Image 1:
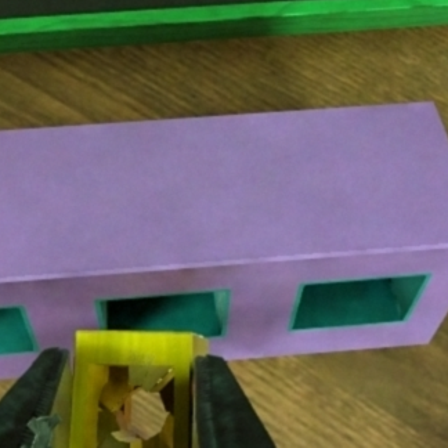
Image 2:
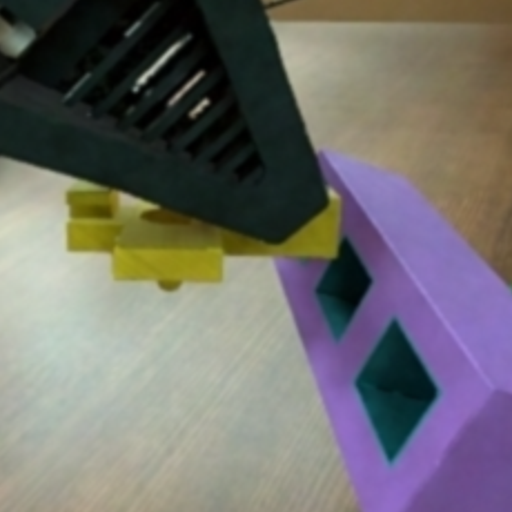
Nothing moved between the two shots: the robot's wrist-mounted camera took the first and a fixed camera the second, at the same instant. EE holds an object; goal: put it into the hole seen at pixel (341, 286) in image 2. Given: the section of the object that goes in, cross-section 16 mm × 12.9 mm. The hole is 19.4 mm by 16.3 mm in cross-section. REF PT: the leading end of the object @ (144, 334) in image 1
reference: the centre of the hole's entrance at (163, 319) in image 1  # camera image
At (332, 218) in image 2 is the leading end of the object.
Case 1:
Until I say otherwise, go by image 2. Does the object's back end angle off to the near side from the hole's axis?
No
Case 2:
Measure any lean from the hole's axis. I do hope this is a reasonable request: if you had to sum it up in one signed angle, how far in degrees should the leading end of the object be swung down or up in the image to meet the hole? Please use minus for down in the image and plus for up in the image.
-16°
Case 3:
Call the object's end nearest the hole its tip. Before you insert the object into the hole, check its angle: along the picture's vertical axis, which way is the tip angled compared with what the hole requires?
Up
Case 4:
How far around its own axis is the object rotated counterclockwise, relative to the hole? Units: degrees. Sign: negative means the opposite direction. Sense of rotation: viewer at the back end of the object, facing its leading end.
12
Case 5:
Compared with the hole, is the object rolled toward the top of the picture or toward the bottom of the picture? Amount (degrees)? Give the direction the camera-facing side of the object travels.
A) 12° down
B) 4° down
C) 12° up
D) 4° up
C
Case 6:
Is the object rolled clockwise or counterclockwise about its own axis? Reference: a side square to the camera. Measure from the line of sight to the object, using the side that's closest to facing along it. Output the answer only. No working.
Clockwise
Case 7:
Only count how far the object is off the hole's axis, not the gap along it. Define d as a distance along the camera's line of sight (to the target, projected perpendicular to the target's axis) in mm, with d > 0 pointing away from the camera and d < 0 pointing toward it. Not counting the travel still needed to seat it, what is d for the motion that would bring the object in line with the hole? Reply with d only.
2.8
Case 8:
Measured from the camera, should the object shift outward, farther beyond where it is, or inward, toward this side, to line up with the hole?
Outward
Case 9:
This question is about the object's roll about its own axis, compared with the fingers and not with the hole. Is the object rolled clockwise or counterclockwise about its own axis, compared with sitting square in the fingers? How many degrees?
12° counterclockwise
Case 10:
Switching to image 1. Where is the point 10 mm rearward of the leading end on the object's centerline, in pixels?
(141, 411)
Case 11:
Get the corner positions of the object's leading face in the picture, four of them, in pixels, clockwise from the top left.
(74, 330), (192, 331), (209, 337), (103, 336)
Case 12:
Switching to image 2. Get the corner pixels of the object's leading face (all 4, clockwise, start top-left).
(327, 182), (341, 197), (337, 258), (323, 237)
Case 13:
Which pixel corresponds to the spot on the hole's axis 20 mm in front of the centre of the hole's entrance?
(260, 262)
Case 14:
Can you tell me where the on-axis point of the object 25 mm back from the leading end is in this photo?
(217, 216)
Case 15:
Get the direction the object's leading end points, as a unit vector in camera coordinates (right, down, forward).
[1.00, 0.02, 0.00]
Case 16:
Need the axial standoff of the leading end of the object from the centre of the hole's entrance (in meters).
0.0083
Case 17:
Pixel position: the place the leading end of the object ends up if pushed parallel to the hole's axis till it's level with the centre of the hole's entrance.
(365, 229)
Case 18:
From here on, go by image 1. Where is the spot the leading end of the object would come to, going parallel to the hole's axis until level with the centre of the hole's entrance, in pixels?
(141, 280)
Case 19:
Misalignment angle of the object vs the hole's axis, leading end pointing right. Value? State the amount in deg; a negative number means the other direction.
6
